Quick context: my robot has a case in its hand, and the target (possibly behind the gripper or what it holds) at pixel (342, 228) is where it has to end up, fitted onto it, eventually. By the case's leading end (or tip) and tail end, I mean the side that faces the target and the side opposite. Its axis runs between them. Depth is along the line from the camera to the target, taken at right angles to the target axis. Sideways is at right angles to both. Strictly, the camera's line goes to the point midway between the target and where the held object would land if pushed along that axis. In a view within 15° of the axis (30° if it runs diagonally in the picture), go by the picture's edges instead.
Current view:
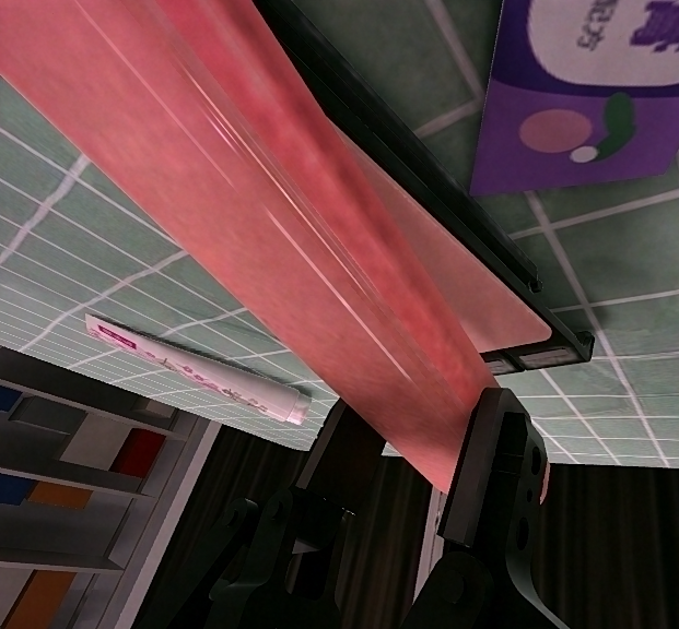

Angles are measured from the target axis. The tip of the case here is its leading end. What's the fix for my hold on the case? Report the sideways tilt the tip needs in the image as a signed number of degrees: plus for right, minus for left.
-13°
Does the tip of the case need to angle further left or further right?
Further left
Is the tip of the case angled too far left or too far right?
Too far right
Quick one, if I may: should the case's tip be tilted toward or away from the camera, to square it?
Toward
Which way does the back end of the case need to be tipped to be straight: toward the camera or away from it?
The back end needs to be tipped away from the camera.
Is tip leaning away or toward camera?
away
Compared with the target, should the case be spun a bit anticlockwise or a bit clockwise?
anticlockwise
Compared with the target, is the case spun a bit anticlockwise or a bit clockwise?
clockwise
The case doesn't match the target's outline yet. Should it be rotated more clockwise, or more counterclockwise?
It should be rotated more counterclockwise.
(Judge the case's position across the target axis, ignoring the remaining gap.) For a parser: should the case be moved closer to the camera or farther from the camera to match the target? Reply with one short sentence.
It should be moved farther from the camera.
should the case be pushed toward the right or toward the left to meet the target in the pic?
toward the left
